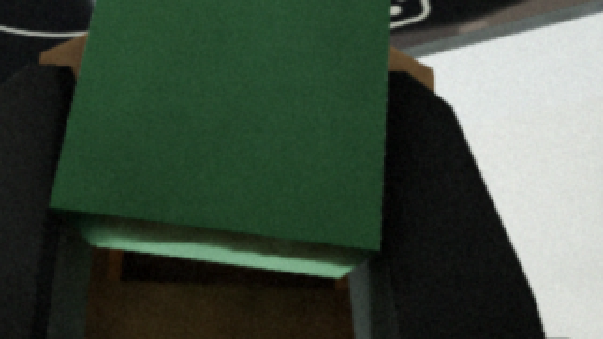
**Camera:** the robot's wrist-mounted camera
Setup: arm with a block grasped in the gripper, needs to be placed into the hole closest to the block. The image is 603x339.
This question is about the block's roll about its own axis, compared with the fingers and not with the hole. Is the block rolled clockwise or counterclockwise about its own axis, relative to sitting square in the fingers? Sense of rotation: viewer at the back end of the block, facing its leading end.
Clockwise

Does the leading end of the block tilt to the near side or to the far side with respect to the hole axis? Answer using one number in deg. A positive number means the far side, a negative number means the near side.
0

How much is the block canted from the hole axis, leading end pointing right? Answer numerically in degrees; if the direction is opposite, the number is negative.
-1

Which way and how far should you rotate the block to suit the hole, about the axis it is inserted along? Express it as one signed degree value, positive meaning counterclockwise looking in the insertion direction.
+5°
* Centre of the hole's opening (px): (232, 170)
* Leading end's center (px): (228, 142)
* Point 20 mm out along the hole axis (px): (233, 136)
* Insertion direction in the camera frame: [-0.01, 0.38, 0.93]
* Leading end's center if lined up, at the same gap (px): (233, 143)
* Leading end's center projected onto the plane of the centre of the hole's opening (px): (227, 169)
